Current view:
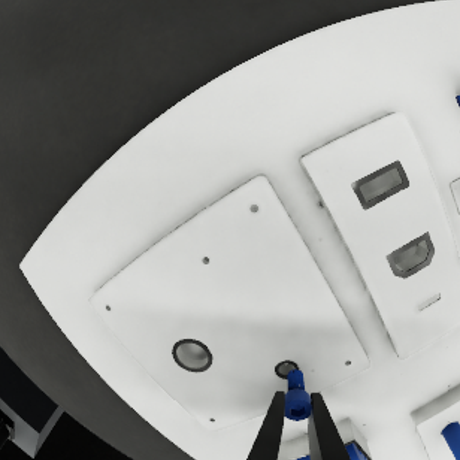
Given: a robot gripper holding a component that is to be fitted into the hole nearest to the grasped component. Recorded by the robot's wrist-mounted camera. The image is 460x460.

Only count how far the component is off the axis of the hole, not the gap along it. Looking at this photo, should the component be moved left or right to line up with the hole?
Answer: It should be moved left.
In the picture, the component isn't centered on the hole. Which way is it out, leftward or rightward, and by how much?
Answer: Rightward, 4.1 mm
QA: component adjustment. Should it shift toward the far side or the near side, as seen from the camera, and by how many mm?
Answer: Near side, 3.2 mm
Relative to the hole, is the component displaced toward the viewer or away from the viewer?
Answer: Away from the viewer
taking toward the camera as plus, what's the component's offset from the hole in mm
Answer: -3.2 mm
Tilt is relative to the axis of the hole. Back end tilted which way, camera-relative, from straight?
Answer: Toward the camera.
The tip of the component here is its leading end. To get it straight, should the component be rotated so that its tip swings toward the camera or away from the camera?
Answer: Toward the camera
